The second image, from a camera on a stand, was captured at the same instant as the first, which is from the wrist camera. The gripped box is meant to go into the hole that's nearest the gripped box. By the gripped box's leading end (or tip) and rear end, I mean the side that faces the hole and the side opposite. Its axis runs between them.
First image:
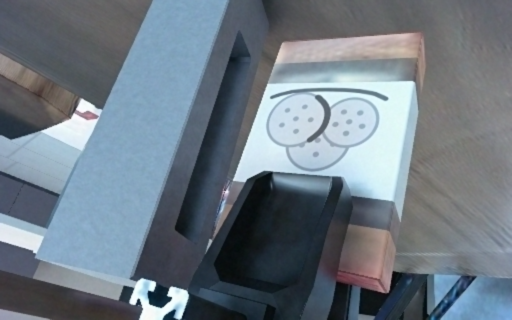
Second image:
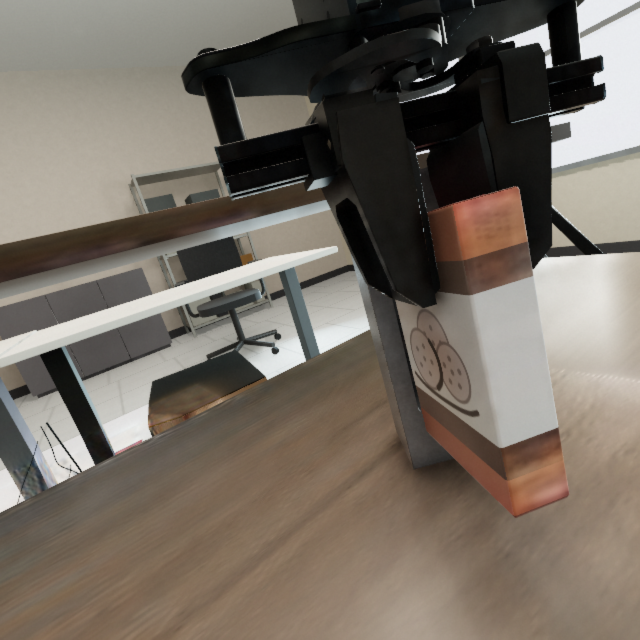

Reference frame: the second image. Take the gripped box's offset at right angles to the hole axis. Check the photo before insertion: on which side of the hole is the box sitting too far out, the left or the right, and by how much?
The left, 3.2 mm
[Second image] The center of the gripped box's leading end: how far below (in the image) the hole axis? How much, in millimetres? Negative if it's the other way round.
-0.9
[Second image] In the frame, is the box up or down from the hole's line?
It's up from the line in the frame.
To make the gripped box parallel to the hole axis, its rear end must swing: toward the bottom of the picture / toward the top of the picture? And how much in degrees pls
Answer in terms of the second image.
Down, 6.4°
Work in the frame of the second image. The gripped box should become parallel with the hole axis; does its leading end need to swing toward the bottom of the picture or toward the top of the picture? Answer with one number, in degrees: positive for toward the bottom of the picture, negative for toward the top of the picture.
-6.4
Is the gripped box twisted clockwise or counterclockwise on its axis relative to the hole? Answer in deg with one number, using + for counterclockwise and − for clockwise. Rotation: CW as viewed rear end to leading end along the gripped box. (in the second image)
-0.8
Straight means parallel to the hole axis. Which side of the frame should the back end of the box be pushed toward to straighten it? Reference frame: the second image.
Left
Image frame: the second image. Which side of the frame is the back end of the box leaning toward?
Right
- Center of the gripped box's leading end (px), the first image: (259, 141)
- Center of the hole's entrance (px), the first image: (219, 129)
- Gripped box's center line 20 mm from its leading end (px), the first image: (316, 144)
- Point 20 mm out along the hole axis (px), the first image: (275, 133)
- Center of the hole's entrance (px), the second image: (420, 322)
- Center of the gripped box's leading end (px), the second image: (424, 330)
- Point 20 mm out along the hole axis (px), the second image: (438, 337)
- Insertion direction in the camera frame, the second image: [-0.04, -0.25, 0.97]
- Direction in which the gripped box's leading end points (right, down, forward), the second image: [-0.16, -0.14, 0.98]
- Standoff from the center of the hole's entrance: 14.4 mm
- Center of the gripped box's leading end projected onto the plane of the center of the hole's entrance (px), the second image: (412, 320)
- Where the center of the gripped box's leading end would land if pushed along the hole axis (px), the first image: (220, 138)
